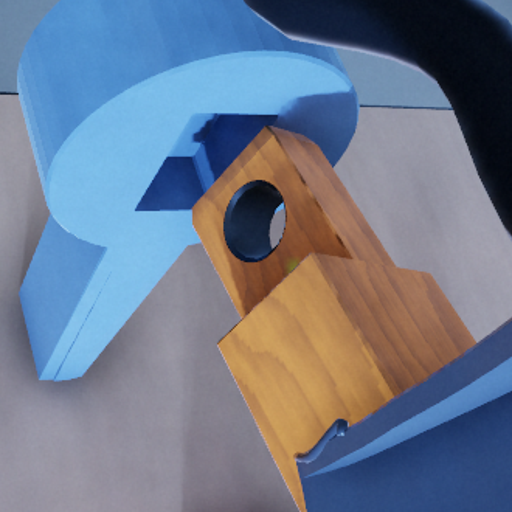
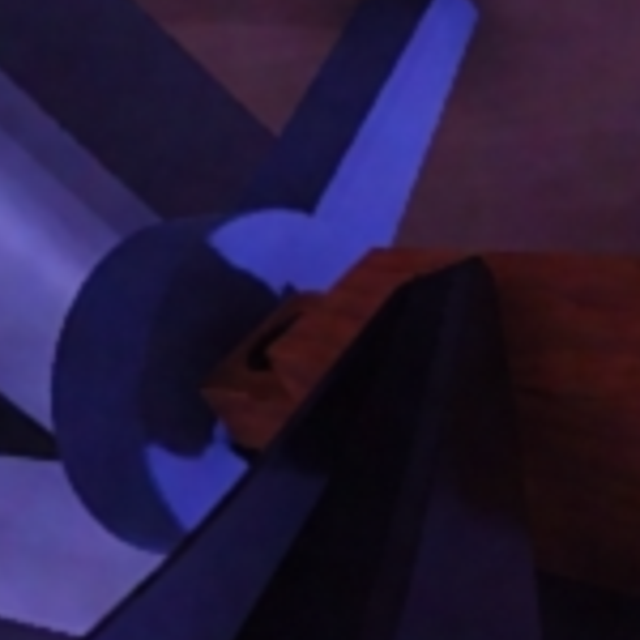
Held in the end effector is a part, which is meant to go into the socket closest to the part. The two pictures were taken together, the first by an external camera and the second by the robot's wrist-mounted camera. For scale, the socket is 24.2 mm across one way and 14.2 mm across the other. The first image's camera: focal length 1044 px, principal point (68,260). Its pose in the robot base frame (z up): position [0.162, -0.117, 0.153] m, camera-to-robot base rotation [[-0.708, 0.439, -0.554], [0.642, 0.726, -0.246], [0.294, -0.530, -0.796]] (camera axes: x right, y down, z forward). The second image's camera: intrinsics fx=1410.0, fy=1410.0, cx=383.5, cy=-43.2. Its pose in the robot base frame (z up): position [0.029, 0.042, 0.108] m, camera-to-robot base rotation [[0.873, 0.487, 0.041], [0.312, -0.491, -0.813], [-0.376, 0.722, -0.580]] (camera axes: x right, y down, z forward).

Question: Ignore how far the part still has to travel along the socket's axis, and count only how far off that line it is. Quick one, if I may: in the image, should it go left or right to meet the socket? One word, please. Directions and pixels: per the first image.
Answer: left
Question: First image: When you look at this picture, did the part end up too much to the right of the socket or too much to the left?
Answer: right
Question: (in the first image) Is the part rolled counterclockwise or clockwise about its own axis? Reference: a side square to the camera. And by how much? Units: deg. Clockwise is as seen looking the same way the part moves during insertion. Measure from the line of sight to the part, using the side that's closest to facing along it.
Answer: 30 deg counterclockwise
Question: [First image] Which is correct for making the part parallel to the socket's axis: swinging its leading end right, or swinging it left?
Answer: Right
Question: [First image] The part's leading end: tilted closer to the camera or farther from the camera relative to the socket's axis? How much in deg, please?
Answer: 4 deg farther
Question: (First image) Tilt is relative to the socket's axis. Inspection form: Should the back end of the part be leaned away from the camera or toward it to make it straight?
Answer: The back end should be leaned 4° away from the camera.
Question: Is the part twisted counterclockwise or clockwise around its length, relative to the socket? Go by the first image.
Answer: Clockwise
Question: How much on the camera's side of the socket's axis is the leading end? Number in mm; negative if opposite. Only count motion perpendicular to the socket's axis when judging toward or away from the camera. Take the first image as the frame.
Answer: -3.1
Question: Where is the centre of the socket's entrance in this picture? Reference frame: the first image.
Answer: (203,165)
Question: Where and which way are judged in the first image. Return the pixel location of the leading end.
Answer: (245,171)
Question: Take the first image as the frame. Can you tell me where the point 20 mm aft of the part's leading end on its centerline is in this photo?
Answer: (304,273)
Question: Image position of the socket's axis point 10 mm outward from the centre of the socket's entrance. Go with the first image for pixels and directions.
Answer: (223,219)
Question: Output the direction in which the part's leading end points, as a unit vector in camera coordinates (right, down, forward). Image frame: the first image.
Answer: [-0.32, -0.77, 0.56]
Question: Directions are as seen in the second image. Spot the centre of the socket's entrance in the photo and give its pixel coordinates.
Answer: (283,382)
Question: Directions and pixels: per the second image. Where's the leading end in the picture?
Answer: (260,363)
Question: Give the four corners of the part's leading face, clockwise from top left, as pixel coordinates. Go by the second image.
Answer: (193,385), (290,292), (323,343), (228,438)
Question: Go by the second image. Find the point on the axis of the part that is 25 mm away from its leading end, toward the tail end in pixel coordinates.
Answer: (366,380)
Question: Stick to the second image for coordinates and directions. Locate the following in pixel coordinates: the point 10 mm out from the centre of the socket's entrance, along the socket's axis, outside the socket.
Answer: (330,383)
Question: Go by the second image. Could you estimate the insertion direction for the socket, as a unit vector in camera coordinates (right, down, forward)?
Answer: [-0.69, 0.20, 0.69]
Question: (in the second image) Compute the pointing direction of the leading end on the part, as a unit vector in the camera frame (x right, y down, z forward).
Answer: [-0.59, 0.15, 0.79]
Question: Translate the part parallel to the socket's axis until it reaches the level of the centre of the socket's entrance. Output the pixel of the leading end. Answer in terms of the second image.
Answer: (251,363)
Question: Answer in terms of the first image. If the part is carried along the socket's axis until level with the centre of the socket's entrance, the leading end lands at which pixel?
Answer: (242,161)
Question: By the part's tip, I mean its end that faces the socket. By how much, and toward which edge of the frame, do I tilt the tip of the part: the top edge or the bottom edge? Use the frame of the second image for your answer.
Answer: 4° toward the bottom edge
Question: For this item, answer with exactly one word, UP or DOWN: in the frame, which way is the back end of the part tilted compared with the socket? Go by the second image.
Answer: DOWN
